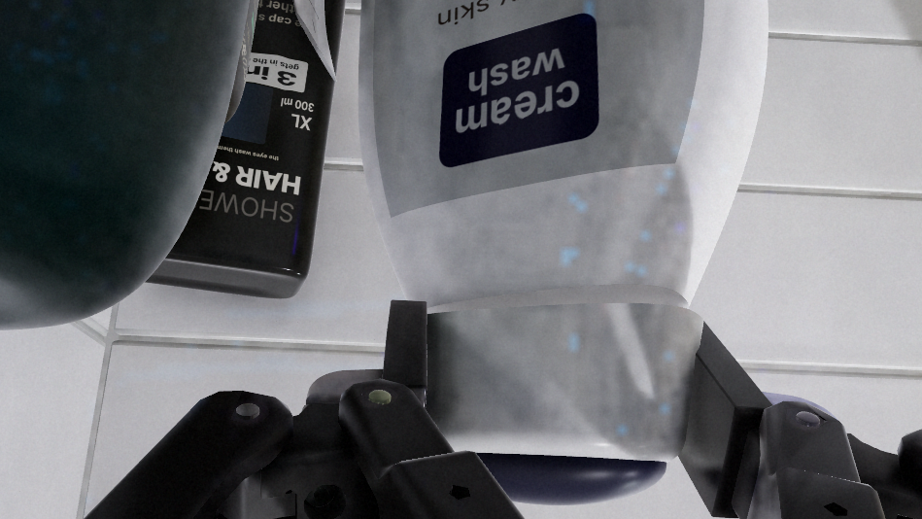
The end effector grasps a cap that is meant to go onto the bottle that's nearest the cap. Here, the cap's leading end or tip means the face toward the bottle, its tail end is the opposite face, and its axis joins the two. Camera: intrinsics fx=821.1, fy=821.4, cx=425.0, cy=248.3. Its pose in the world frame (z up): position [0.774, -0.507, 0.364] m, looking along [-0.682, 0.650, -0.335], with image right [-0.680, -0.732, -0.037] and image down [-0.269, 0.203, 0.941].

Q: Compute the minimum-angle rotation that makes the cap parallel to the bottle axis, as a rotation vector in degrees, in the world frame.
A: [4, 3, 0]

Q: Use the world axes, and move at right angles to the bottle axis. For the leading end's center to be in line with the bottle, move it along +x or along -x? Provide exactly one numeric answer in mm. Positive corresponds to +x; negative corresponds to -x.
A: -12.1

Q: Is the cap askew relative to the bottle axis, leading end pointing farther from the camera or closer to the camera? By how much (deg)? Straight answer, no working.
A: closer, 5 deg

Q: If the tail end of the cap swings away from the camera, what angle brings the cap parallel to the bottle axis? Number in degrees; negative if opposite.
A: -5

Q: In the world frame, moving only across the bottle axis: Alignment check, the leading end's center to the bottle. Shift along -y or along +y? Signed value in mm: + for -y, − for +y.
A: -8.6

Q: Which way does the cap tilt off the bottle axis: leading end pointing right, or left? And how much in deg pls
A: right, 1 deg

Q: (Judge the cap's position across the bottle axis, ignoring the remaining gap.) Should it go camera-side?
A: No.

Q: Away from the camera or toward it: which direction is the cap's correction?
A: Away from the camera.

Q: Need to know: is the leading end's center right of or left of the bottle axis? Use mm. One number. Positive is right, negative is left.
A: 0.2
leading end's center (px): [545, 322]
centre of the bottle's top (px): [544, 313]
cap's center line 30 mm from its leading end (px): [543, 478]
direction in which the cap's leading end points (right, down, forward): [0.05, -0.97, 0.26]
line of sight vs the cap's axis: 80 deg
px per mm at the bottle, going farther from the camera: 1.2
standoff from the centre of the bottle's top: 5.9 mm
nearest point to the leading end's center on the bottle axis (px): [545, 339]
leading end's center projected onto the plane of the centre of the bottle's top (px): [545, 294]
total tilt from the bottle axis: 5 deg
